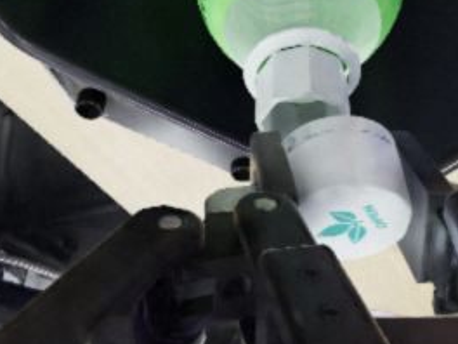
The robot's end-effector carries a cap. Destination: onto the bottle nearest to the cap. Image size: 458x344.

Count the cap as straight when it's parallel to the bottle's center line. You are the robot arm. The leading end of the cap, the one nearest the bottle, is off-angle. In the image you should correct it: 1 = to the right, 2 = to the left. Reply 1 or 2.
1
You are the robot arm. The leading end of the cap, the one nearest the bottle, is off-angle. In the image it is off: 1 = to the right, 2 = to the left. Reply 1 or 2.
2
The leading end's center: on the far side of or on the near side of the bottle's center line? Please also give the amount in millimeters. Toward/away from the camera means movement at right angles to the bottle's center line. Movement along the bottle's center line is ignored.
1.8 mm to the far side
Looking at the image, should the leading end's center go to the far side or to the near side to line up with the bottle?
near side
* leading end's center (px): [334, 156]
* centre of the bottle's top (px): [303, 125]
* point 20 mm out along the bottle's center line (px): [305, 188]
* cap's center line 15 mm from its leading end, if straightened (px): [337, 206]
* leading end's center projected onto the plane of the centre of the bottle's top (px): [332, 128]
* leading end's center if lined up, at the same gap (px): [304, 152]
